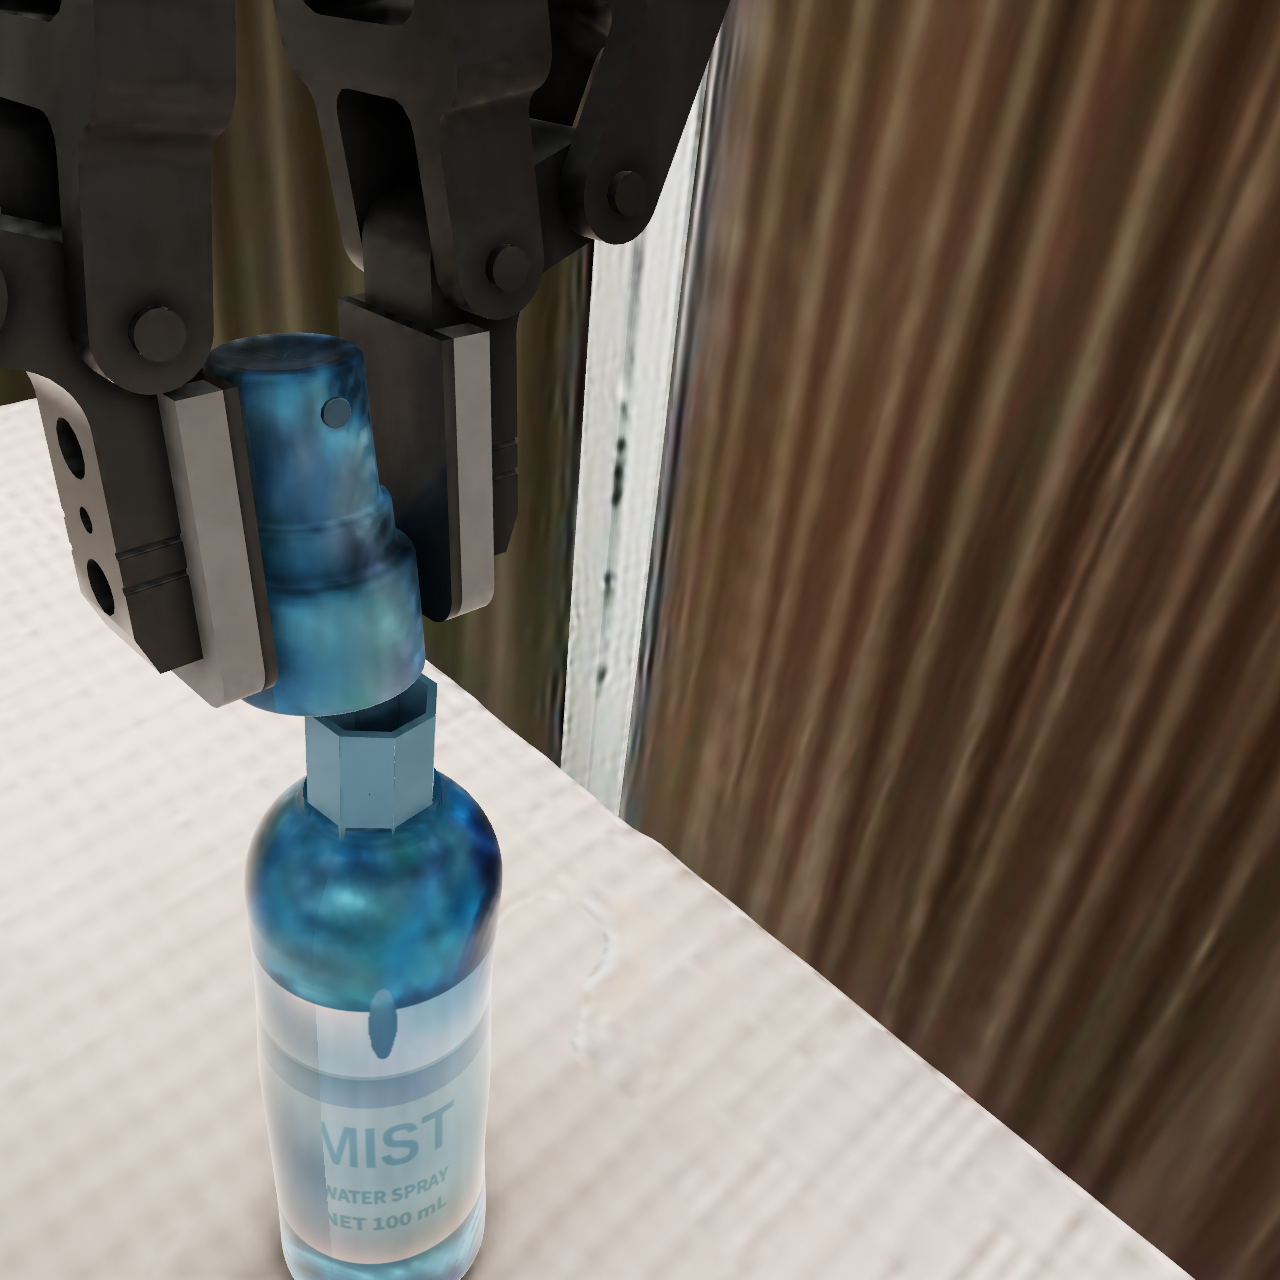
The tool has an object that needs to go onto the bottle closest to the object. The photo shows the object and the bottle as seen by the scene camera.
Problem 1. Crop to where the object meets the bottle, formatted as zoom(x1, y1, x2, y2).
zoom(30, 270, 690, 930)
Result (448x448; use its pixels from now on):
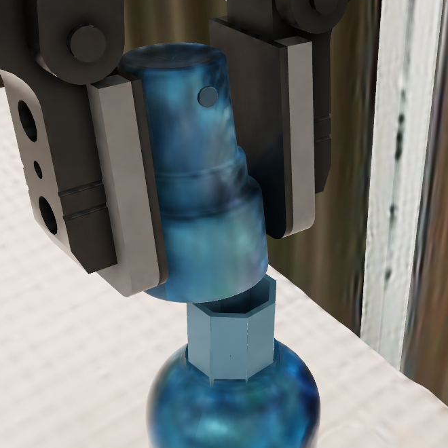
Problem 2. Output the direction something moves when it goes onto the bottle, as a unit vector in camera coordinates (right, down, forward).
[-0.11, 0.81, 0.57]
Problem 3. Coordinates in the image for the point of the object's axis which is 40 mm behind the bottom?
x=179, y=64
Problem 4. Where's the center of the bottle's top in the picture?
x=232, y=289
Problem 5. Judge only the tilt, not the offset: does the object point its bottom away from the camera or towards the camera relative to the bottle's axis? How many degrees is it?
Towards, 6.6°
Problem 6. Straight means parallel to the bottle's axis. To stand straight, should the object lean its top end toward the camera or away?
toward
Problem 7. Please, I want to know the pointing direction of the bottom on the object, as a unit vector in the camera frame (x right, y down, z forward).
[-0.03, 0.87, 0.49]
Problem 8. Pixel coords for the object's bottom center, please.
x=201, y=271
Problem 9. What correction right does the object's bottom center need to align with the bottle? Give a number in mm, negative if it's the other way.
5.7
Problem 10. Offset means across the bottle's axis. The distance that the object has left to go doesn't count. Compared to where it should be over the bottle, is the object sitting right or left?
left
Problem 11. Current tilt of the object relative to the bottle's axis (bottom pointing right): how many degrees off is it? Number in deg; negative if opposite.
3.4
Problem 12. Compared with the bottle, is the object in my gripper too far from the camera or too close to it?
It's too close to the camera.
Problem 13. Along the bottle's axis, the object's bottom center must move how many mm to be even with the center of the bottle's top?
11.7 mm
